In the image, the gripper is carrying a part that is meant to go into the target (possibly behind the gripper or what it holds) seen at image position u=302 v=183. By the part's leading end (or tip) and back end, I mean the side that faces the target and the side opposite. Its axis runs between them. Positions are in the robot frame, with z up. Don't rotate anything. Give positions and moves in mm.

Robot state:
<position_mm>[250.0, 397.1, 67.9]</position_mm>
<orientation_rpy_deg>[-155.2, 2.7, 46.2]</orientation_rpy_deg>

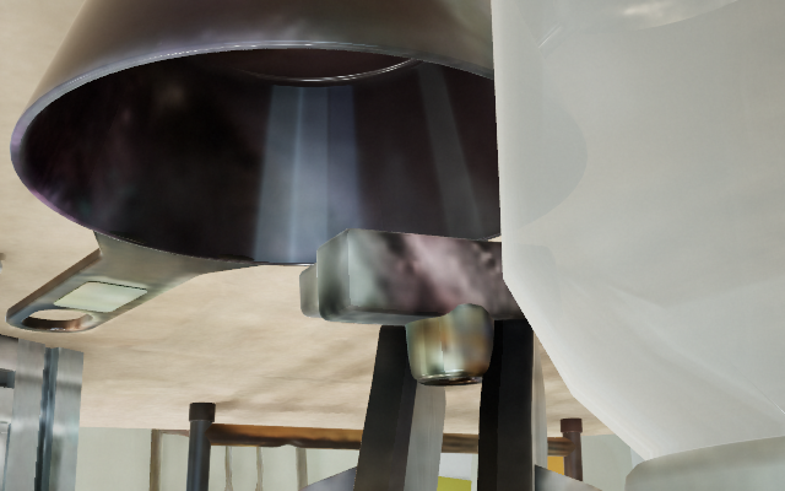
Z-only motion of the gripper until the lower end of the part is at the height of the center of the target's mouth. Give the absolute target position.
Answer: [250.0, 397.1, 54.8]
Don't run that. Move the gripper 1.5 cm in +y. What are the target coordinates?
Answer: [250.0, 412.1, 67.9]
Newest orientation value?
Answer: [-155.2, 2.7, 46.2]
